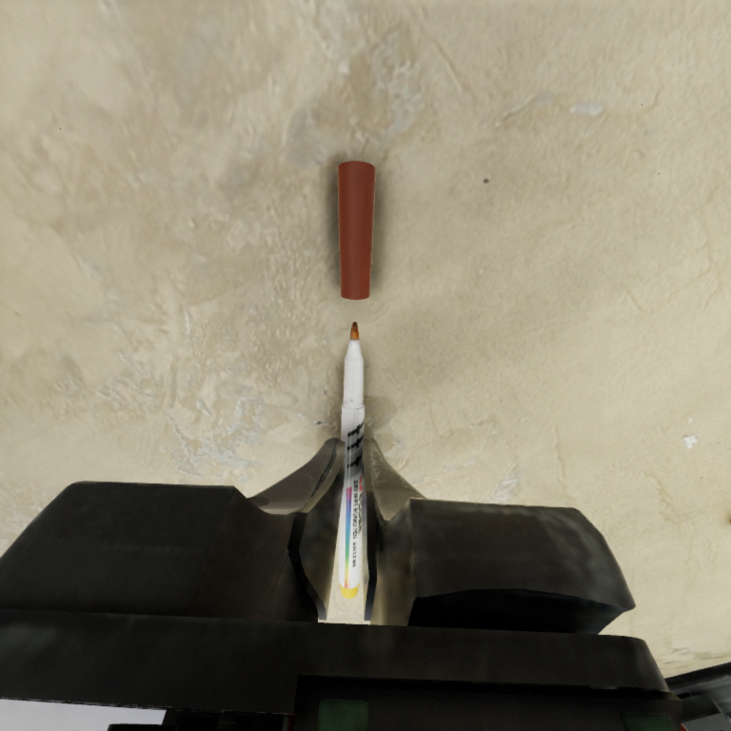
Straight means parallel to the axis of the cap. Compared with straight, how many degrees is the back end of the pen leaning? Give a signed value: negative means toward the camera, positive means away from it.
-14°
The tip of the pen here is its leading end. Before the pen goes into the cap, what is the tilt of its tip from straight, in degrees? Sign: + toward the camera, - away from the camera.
-14°
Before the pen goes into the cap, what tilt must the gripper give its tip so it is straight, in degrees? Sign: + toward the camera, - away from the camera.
+14°
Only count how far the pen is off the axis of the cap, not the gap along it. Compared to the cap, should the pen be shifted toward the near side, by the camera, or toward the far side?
Toward the near side, 9 mm.
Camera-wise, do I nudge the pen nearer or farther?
nearer
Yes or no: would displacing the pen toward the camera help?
Yes
